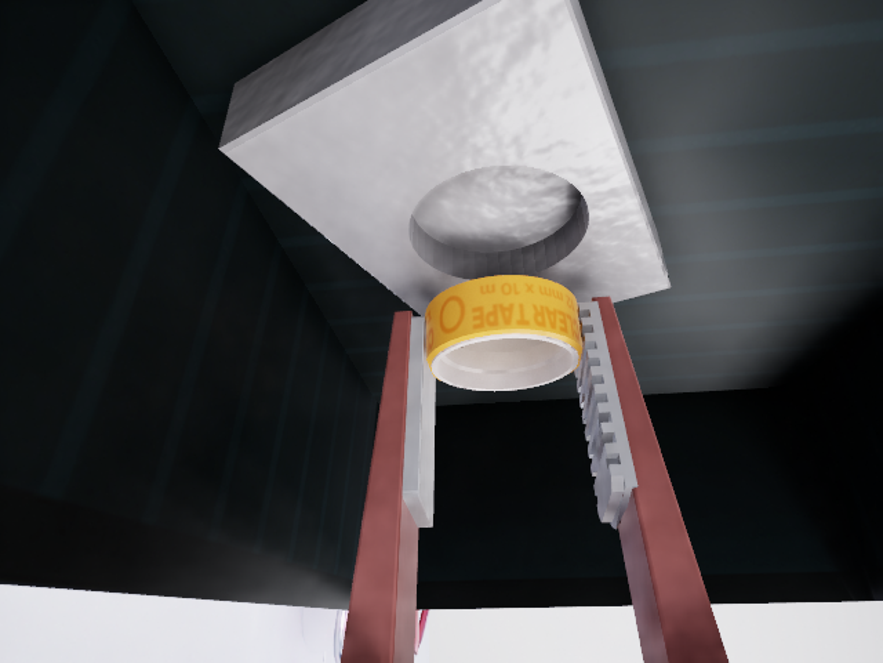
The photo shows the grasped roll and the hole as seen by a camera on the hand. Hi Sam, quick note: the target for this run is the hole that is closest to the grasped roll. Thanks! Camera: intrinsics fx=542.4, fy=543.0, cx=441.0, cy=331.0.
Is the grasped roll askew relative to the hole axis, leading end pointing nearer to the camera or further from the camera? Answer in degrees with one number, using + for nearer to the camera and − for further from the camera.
3
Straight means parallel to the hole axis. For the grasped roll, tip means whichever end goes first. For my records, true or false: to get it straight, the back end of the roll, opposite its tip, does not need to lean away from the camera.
True
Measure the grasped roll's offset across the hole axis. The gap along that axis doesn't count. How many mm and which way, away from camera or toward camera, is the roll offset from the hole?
21.3 mm away from the camera.
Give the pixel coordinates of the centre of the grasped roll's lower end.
(500, 311)
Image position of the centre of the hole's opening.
(497, 231)
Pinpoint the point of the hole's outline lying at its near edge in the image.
(492, 165)
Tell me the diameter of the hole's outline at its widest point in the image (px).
181 px
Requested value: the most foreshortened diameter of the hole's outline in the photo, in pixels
114 px
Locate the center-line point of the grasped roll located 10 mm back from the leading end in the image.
(503, 351)
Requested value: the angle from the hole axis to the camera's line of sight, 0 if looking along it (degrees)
52°
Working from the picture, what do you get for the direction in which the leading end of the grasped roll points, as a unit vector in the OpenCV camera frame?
[-0.02, -0.90, 0.43]
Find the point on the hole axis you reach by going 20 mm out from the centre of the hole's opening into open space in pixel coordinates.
(504, 318)
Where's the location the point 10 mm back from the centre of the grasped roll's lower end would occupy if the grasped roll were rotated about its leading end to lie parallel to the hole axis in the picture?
(503, 350)
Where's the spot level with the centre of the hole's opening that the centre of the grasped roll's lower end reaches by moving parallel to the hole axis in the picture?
(498, 289)
